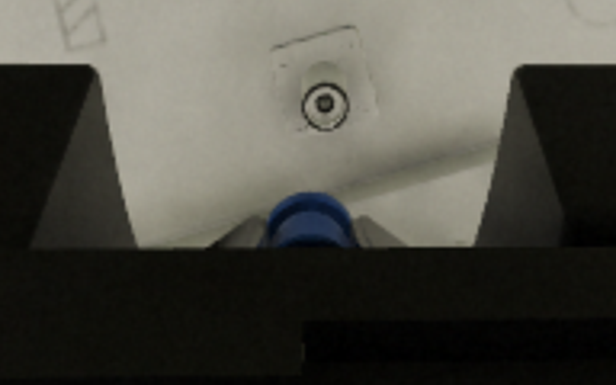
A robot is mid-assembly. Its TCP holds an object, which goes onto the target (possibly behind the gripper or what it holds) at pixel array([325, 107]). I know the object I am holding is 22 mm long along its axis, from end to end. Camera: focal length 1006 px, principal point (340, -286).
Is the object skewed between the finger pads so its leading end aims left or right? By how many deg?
Can't tell exactly from this view: somewhere between 10° left and 31° right. I'd look again from closer, or from another side.

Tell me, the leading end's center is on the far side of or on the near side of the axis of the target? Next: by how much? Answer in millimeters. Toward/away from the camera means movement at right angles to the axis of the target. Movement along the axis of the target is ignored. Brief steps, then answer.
Leading end at (309, 239), target at (325, 107)
Gap along the axis ≈ 21.9 mm
Pushed straight on, it lands at (309, 184)
Its miss has a component of 76.6 px to the far side
Scale that way ≈ 5.86 px/mm
Offset = 76.6 / 5.86 = 13.1 mm
Answer: 13.1 mm to the far side

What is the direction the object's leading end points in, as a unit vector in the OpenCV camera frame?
[-0.03, 0.10, 0.99]
